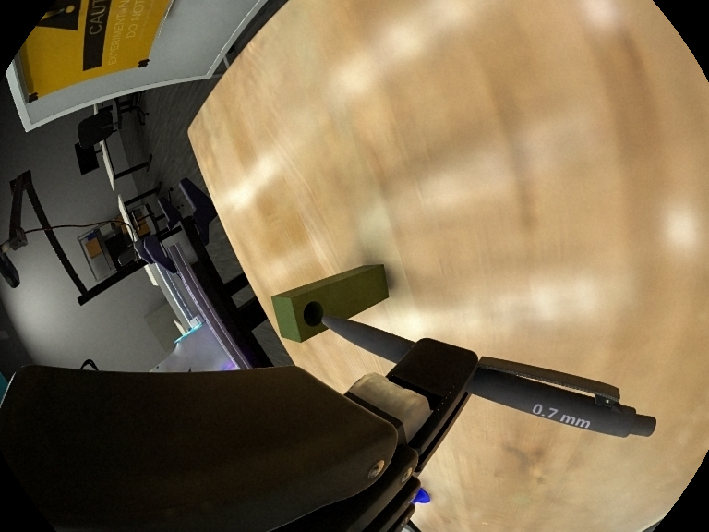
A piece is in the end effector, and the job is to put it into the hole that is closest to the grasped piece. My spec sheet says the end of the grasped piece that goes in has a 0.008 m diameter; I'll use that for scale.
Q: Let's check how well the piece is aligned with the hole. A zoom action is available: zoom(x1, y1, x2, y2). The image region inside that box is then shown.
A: zoom(240, 260, 350, 370)
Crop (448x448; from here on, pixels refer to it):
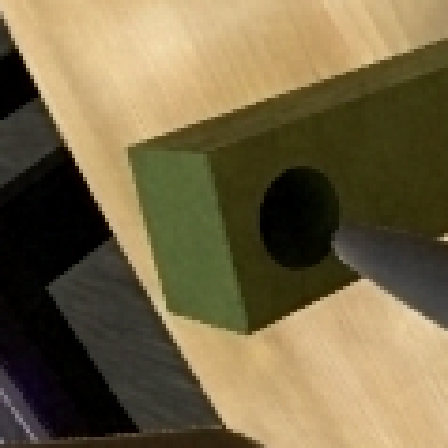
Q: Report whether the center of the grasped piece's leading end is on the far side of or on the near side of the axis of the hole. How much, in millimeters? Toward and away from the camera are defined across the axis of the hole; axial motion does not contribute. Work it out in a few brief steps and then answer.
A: Leading end at [344, 238], hole at [300, 218]
Gap along the axis ≈ 12.5 mm
Pushed straight in, it lands at [277, 228]
Its miss has a component of 21.3 px to the near side
Scale that way ≈ 6.25 px/mm
Offset = 21.3 / 6.25 = 3.4 mm
=> Near side, 3.4 mm
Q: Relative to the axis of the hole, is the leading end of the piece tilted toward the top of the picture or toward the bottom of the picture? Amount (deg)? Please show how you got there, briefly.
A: Leading end at [344, 238]
10 mm back along its center line: [403, 263]
If it were straight, that would be at [404, 247]
The difference has a component of 16.7 px toward the bottom of the picture
At about 9.11 px/mm, that's 16.7 / 9.11 = 1.8 mm
Its tail end leans asin(1.8 / 10) = 10° that way, so its leading end points toward the top of the picture
=> Up, 10 degrees
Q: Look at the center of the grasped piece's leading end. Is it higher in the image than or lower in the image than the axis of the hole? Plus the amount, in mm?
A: Lower, 1.7 mm
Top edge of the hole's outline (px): [308, 166]
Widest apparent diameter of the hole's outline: 104 px
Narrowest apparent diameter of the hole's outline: 81 px
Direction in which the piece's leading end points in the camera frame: [-0.72, -0.14, 0.68]
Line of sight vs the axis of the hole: 39 degrees
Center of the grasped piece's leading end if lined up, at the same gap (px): [367, 227]
